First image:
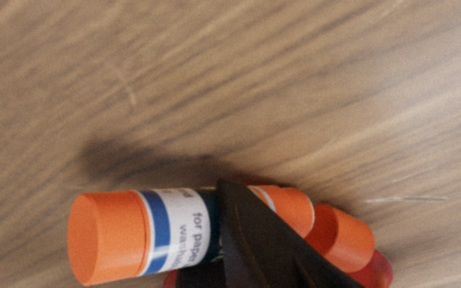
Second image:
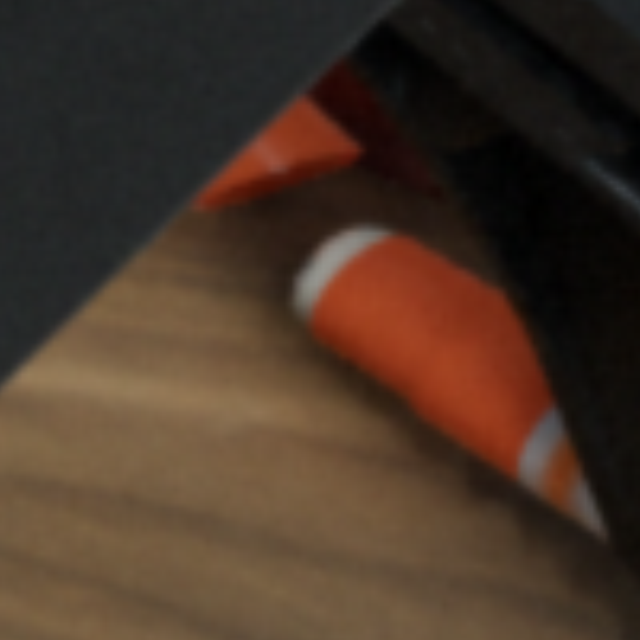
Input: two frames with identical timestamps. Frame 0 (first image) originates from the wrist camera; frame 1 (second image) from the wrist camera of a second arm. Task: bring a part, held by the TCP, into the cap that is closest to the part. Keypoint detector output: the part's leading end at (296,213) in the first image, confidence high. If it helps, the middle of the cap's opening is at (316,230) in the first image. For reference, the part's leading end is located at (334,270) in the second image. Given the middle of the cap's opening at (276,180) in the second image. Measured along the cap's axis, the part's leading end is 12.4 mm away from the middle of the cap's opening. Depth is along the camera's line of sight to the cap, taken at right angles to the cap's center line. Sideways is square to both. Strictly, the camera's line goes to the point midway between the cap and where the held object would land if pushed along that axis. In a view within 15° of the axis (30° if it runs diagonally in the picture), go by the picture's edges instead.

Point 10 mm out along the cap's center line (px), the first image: (300,224)
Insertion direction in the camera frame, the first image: [0.79, 0.39, 0.47]
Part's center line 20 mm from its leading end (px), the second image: (510,381)
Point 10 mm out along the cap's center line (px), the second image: (343,245)
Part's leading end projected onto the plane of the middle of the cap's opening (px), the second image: (252,190)
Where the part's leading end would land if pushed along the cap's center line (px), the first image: (315,221)

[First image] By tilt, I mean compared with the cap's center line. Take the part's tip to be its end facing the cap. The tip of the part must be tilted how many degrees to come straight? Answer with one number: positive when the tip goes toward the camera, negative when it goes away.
+13°

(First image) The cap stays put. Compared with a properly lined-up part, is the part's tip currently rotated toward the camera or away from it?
The tip is rotated 13° away from the camera.

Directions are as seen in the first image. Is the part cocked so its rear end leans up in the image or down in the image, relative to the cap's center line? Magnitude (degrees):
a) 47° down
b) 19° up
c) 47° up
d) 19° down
d

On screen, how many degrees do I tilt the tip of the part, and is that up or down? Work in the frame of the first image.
19°, down

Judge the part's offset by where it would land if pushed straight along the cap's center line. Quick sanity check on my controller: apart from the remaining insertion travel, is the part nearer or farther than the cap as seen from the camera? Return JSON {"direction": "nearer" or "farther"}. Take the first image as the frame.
{"direction": "farther"}

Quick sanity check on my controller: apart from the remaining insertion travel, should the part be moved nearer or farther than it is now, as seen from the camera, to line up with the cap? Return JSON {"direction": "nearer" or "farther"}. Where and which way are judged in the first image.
{"direction": "nearer"}
